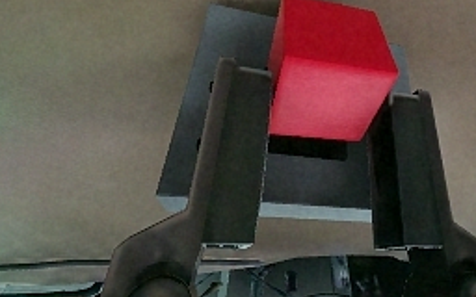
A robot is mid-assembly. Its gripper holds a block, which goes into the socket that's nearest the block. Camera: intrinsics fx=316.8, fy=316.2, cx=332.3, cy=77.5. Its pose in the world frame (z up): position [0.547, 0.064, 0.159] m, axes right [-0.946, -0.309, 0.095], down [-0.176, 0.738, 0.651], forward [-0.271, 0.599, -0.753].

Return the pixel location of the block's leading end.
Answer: (310, 102)

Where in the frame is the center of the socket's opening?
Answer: (304, 112)

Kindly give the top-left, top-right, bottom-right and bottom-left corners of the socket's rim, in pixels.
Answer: (264, 66), (346, 80), (347, 161), (252, 151)

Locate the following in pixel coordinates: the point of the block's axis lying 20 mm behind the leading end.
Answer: (325, 63)

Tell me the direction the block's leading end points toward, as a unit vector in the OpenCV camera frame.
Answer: [-0.29, 0.72, 0.64]

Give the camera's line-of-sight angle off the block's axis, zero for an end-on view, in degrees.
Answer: 45.0

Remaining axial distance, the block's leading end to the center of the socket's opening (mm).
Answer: 11 mm

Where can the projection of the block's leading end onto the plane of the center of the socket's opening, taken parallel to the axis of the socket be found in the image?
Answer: (303, 113)

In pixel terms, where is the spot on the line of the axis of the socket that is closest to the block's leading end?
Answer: (311, 101)

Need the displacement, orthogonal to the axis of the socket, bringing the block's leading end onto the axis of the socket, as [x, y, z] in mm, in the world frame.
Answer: [-0.1, -0.1, -0.4]

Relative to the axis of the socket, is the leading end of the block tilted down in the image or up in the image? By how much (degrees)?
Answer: 17.0° down

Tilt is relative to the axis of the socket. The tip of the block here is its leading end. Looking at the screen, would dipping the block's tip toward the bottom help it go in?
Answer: No

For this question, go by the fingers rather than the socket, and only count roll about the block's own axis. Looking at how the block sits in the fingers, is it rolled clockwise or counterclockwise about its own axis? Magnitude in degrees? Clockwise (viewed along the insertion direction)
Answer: 1.7° counterclockwise

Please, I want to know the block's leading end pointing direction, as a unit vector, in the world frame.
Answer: [-0.02, 1.00, -0.04]

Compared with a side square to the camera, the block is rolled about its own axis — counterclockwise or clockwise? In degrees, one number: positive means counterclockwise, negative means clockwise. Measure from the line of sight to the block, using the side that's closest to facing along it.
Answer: 18.7

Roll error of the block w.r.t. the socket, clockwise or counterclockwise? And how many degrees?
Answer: 2.2° counterclockwise
